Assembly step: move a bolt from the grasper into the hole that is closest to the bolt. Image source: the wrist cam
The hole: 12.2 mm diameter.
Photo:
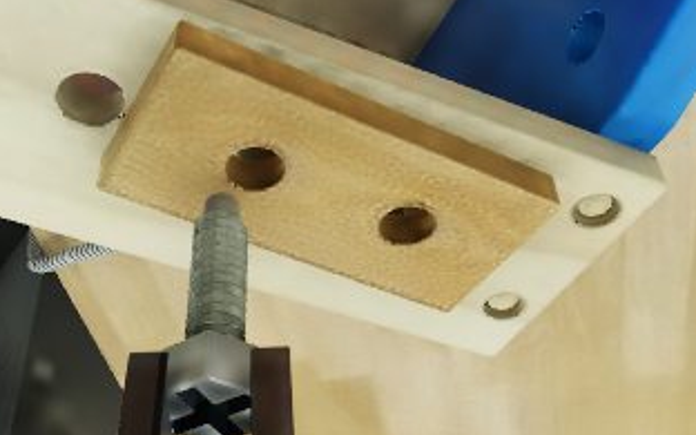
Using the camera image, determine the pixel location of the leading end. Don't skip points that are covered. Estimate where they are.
(222, 204)
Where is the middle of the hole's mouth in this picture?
(255, 170)
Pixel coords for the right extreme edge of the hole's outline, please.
(285, 171)
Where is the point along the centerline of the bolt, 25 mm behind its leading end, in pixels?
(217, 296)
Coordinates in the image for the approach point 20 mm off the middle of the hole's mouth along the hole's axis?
(254, 243)
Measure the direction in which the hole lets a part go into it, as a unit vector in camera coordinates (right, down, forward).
[0.02, -0.71, 0.70]
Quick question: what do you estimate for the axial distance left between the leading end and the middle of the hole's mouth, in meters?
0.0045
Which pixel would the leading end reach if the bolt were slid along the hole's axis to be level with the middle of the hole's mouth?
(222, 189)
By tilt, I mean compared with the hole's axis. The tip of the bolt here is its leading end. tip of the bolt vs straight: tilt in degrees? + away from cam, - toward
+3°
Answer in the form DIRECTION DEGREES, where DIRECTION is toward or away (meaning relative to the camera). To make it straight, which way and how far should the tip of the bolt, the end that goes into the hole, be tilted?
toward 3
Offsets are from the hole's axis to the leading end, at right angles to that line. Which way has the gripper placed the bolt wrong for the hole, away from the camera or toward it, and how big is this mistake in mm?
Away from the camera, 5.8 mm.
